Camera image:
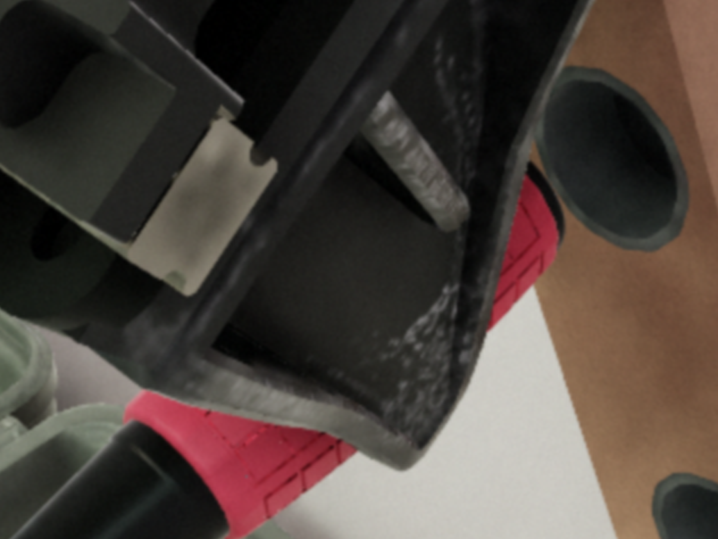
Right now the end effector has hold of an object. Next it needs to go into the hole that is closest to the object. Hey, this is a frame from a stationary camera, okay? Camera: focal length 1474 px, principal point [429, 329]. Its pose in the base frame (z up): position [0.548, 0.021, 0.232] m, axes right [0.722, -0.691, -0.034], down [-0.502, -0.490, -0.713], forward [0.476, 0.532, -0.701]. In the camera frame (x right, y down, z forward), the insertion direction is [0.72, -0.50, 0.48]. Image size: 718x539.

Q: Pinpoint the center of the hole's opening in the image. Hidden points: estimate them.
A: [607, 161]
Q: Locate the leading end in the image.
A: [519, 188]
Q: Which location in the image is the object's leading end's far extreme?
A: [490, 207]
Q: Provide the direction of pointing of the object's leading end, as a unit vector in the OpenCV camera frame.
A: [0.69, -0.60, 0.41]
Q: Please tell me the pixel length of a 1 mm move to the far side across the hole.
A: 4.9
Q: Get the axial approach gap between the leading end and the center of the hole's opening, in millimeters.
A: 12.3
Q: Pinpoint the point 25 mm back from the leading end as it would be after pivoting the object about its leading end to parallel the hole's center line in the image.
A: [369, 287]
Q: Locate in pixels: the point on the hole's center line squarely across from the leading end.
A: [540, 206]
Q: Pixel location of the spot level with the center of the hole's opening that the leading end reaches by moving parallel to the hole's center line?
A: [586, 143]
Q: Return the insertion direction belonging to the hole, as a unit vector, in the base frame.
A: [1.00, 0.00, 0.00]
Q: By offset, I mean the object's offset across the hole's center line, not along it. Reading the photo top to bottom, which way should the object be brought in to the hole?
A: Toward the bottom
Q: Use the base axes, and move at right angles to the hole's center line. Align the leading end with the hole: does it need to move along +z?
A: no
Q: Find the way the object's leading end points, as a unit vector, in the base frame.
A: [0.99, 0.04, 0.12]
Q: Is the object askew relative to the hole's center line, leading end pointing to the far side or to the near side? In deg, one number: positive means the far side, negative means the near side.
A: -4
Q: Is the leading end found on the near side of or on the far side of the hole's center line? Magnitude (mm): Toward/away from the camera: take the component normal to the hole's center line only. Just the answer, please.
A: 1.7 mm to the far side
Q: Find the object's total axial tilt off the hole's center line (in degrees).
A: 7
